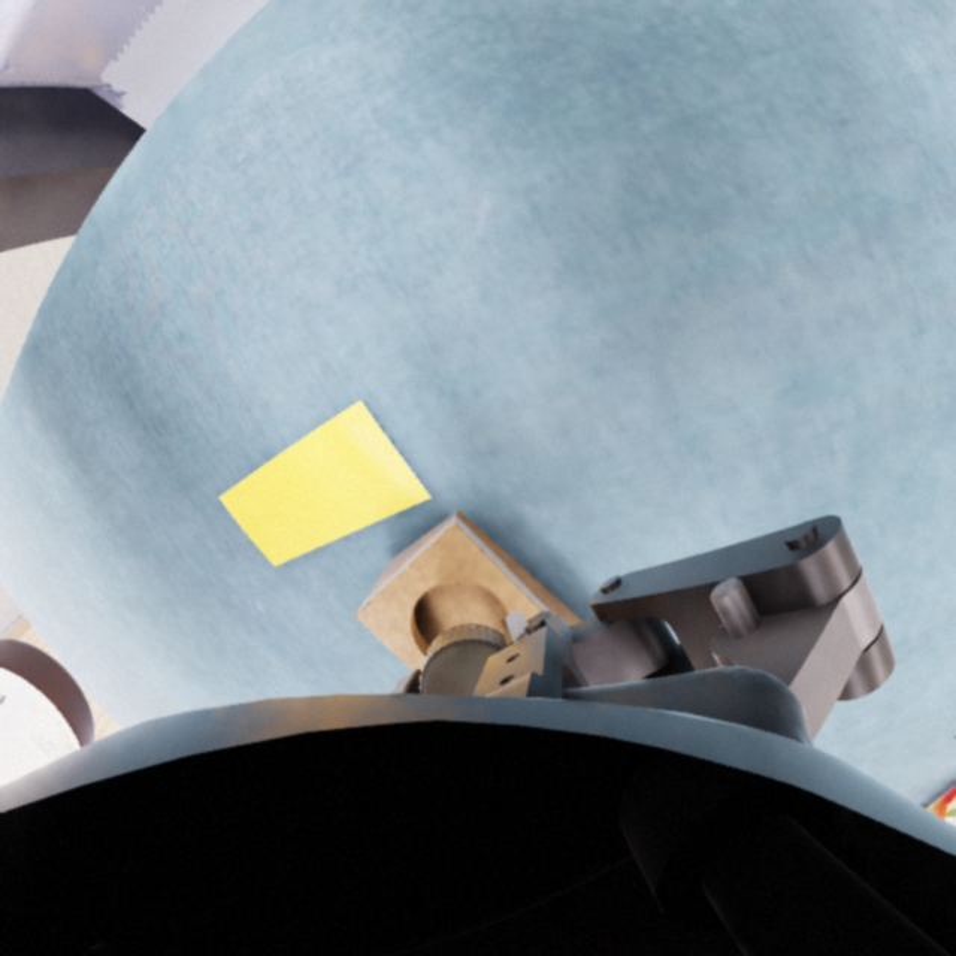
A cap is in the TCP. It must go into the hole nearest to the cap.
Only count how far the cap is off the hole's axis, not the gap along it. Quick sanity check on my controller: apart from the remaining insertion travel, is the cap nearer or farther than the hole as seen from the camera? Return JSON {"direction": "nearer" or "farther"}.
{"direction": "farther"}
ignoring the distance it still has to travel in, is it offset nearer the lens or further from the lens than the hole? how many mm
further from the lens, 3.8 mm
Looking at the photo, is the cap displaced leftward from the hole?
No
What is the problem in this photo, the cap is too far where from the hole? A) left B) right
B
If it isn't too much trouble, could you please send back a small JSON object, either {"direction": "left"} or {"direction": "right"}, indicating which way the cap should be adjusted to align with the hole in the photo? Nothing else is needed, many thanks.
{"direction": "left"}
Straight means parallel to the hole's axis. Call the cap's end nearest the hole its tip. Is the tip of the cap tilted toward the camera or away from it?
away
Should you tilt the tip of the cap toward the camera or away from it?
toward
